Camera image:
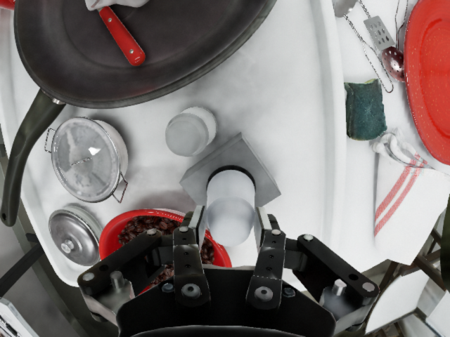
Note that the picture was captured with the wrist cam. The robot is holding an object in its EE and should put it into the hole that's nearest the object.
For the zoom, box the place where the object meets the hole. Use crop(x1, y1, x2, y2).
crop(140, 120, 260, 240)
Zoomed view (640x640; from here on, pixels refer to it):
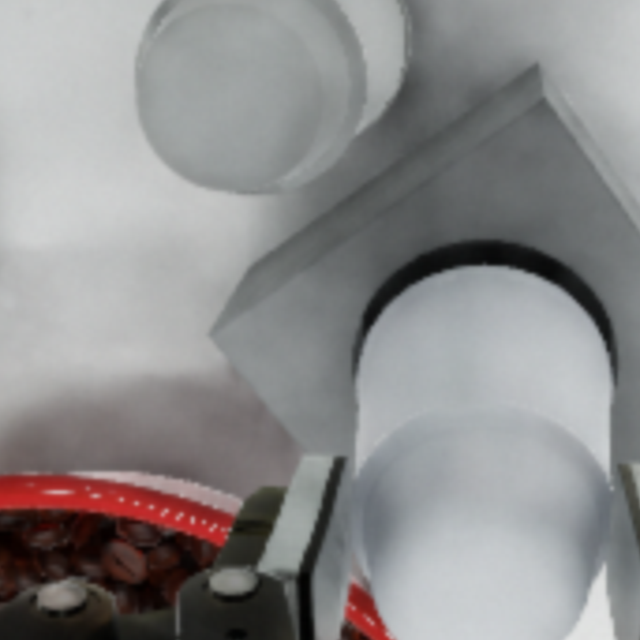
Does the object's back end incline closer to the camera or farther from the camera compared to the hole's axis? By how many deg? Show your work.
Leading end at [484, 384]
50 mm back along its center line: [482, 523]
If it were straight, that would be at [479, 522]
The difference has a component of 0.5 px farther from the camera
At about 5.94 px/mm, that's 0.5 / 5.94 = 0.1 mm
Its back end leans asin(0.1 / 50) = 0° that way
So: 0 degrees
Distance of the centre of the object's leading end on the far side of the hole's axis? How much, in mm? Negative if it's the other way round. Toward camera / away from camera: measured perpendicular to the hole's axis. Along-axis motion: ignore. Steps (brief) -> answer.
Leading end at [484, 384], hole at [485, 367]
Gap along the axis ≈ 0.9 mm
Pushed straight in, it lands at [484, 382]
Its miss has a component of 14.6 px farther from the camera
Scale that way ≈ 5.05 px/mm
Offset = 14.6 / 5.05 = 2.9 mm
So: 2.9
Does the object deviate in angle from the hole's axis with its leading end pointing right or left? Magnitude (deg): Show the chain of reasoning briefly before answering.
Leading end at [484, 384]
50 mm back along its center line: [482, 523]
If it were straight, that would be at [479, 522]
The difference has a component of 2.8 px right
At about 6.92 px/mm, that's 2.8 / 6.92 = 0.4 mm
Its back end leans asin(0.4 / 50) = 0° that way
So: 0 degrees
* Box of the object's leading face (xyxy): [358, 264, 610, 495]
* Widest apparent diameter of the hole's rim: 266 px
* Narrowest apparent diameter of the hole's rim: 243 px
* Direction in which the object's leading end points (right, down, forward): [0.03, -0.31, 0.95]
